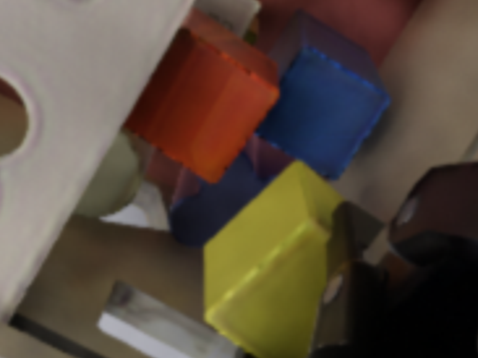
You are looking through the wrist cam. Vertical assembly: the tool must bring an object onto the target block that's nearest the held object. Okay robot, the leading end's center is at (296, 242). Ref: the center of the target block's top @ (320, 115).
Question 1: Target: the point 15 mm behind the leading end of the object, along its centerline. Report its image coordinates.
(304, 278)

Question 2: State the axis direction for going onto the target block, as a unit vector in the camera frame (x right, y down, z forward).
[-0.03, -0.28, 0.96]

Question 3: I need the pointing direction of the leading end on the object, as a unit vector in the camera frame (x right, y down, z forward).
[-0.11, -0.34, 0.93]

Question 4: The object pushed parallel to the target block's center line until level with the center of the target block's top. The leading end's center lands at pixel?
(291, 164)

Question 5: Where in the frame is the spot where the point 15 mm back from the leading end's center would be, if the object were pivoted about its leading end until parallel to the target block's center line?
(298, 274)

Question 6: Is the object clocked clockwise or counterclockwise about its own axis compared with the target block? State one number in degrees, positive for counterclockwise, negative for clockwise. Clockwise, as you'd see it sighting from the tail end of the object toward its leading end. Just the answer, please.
-13

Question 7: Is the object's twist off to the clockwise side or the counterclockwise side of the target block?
clockwise

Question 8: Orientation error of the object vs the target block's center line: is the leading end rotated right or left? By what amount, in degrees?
4° left

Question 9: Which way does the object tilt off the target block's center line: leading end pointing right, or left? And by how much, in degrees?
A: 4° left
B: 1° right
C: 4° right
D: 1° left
A

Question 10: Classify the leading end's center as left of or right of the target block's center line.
left

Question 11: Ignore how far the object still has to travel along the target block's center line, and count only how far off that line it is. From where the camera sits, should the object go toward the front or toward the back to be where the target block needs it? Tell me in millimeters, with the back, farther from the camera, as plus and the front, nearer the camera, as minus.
-13.5 mm
